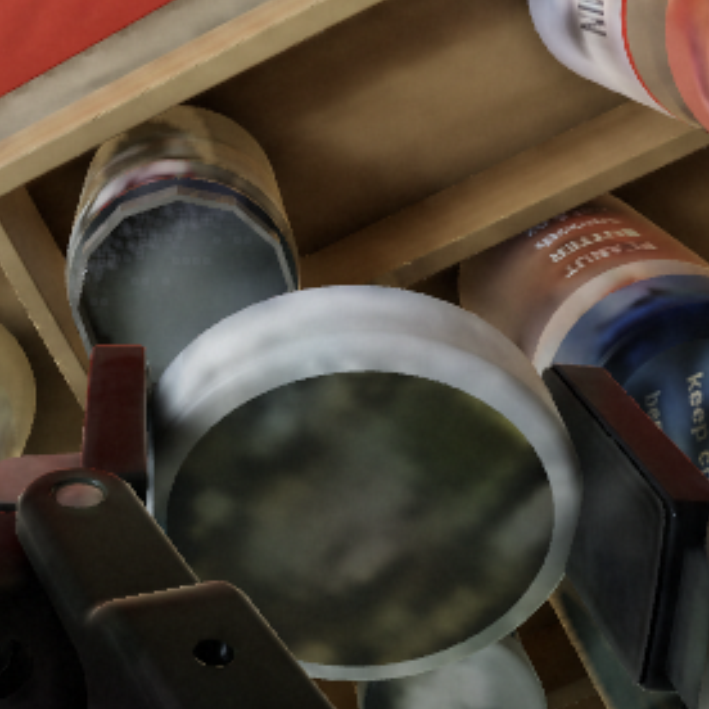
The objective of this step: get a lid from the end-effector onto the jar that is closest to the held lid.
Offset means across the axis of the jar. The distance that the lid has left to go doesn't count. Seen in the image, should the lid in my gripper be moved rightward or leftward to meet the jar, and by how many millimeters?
Leftward, 21.7 mm

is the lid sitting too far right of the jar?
yes

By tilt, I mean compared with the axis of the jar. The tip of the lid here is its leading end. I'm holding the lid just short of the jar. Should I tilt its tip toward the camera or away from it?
Away from the camera.

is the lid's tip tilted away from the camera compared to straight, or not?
no

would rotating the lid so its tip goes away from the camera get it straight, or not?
yes

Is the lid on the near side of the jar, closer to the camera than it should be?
Yes

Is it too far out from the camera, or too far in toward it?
Too far in toward the camera, 11.6 mm.

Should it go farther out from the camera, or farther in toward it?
Farther out from the camera, 11.6 mm.
